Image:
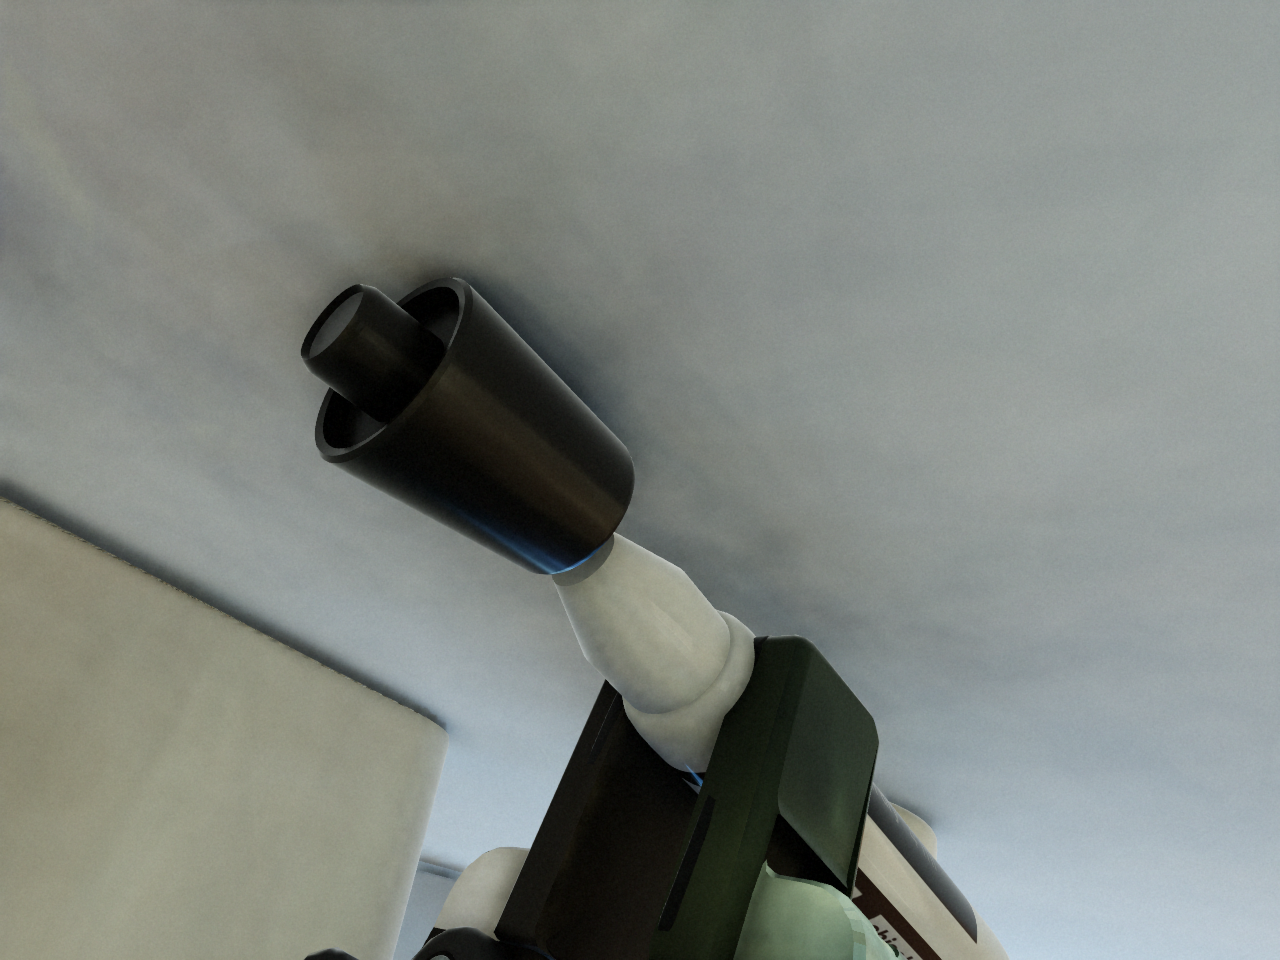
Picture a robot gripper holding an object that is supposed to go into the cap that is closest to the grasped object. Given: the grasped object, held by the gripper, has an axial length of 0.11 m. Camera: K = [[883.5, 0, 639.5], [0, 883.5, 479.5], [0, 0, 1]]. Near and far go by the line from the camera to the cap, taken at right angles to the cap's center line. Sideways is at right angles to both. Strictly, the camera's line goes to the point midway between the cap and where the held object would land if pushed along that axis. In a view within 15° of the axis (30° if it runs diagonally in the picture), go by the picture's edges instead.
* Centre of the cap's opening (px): (574, 506)
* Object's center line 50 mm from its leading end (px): (799, 797)
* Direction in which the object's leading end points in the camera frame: [-0.54, -0.68, -0.49]
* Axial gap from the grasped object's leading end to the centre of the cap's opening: 6.1 mm
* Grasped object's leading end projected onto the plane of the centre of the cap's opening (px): (543, 527)
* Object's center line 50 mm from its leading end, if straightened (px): (815, 722)

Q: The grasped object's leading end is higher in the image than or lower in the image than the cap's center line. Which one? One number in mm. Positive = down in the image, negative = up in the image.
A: 3.6

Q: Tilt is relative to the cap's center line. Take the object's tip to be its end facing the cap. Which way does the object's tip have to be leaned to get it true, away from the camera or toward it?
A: Toward

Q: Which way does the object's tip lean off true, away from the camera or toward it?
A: Away

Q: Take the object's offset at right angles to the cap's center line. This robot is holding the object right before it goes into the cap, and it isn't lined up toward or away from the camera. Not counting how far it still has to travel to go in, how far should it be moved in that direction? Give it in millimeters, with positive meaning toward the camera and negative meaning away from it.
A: +2.3 mm
